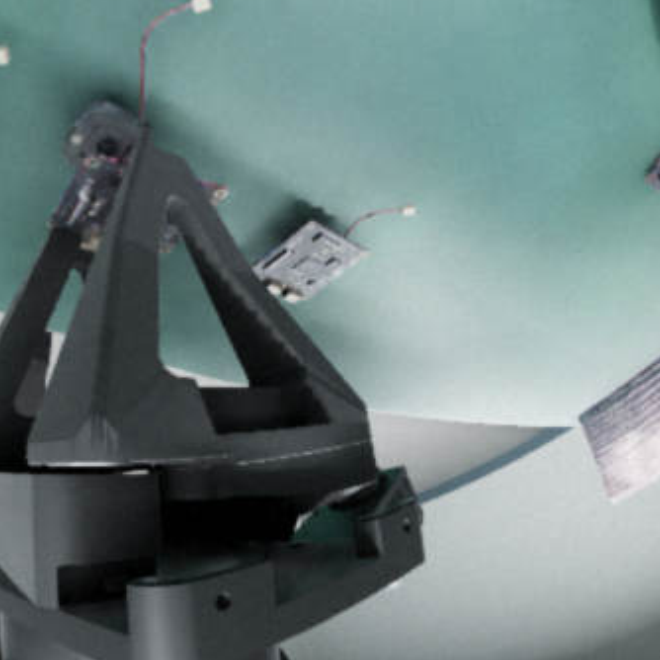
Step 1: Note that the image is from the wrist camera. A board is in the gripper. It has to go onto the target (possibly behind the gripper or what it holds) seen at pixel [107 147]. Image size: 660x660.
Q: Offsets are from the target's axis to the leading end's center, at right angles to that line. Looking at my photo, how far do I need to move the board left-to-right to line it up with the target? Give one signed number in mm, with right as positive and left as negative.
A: -7.7 mm
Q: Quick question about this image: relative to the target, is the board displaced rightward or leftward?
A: It's displaced rightward.
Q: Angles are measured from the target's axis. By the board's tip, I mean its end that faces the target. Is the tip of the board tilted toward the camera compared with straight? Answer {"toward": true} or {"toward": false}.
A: {"toward": true}
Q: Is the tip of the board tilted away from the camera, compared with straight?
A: No
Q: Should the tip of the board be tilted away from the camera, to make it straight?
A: Yes
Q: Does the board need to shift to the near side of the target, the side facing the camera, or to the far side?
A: far
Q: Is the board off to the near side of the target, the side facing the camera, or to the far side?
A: near
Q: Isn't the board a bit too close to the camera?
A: Yes
